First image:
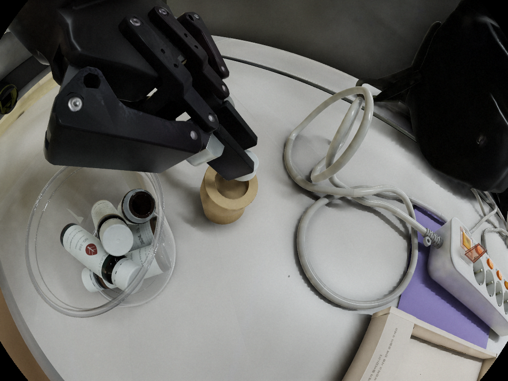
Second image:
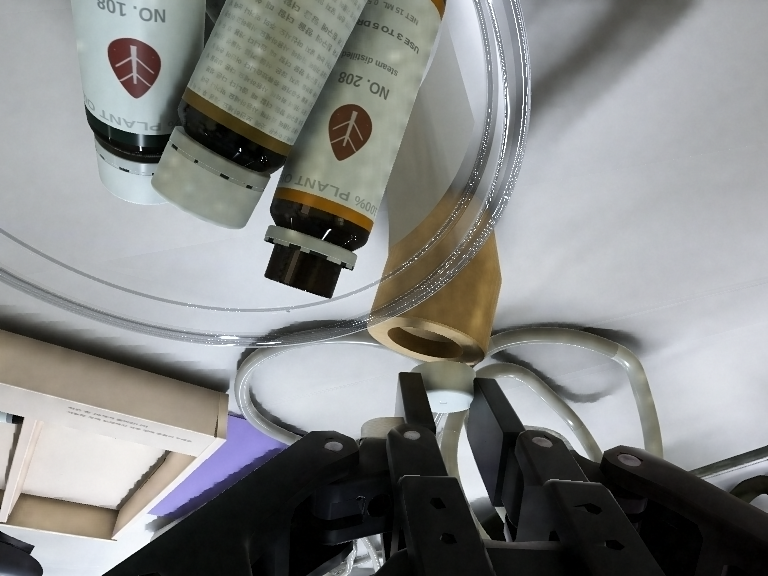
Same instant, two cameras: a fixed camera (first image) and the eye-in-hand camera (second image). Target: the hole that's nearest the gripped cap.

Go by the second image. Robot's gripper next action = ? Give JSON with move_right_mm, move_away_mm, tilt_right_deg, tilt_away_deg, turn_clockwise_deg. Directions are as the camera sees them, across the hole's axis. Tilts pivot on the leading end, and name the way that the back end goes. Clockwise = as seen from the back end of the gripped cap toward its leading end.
{"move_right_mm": -8.3, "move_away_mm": -3.8, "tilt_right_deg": -14, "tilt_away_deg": 8, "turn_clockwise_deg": 0}
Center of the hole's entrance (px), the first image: (232, 181)
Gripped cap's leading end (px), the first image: (241, 168)
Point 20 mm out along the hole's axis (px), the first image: (240, 171)
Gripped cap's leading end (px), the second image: (442, 373)
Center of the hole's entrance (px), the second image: (424, 343)
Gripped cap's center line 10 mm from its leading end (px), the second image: (443, 402)
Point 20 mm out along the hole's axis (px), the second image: (409, 400)
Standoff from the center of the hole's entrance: 8 mm
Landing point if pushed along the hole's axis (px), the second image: (447, 352)
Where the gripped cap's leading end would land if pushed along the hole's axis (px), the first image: (238, 172)
